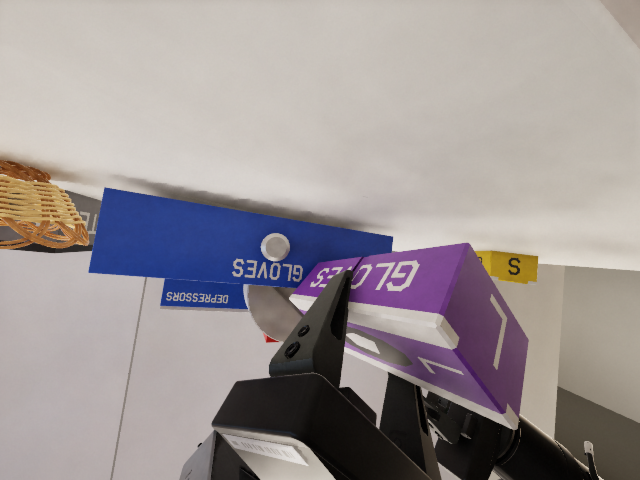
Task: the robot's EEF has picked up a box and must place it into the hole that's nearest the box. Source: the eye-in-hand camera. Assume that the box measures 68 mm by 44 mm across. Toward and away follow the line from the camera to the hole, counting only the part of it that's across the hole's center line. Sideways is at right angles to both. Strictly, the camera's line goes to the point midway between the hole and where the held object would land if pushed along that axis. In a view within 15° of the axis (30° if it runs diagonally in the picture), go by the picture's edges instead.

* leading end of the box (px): (327, 304)
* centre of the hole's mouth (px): (302, 289)
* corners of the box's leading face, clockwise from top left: (318, 261), (360, 309), (336, 348), (287, 298)
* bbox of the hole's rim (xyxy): [269, 255, 331, 322]
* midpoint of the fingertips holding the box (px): (374, 309)
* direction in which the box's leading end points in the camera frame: [-0.52, 0.16, 0.84]
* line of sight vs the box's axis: 34°
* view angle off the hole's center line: 25°
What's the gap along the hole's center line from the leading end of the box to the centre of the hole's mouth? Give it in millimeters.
Unclear from this far: roughly 40 to 67 mm. A closer look would settle it.
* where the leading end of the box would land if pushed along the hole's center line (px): (303, 290)
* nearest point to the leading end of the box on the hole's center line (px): (326, 304)
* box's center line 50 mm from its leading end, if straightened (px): (359, 324)
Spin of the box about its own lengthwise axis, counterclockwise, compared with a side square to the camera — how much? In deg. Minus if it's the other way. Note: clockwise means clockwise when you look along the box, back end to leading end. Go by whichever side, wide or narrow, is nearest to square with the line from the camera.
-32
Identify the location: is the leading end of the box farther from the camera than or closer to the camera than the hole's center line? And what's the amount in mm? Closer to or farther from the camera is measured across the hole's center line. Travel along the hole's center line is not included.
farther, 1.1 mm
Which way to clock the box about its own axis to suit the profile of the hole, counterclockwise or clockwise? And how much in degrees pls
0°
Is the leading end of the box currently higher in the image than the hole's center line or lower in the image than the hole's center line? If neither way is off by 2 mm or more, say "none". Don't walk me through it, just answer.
none
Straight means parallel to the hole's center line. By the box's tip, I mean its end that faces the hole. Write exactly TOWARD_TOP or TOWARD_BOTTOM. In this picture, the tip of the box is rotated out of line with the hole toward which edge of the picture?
TOWARD_BOTTOM
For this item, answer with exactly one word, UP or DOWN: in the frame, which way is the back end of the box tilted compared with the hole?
UP
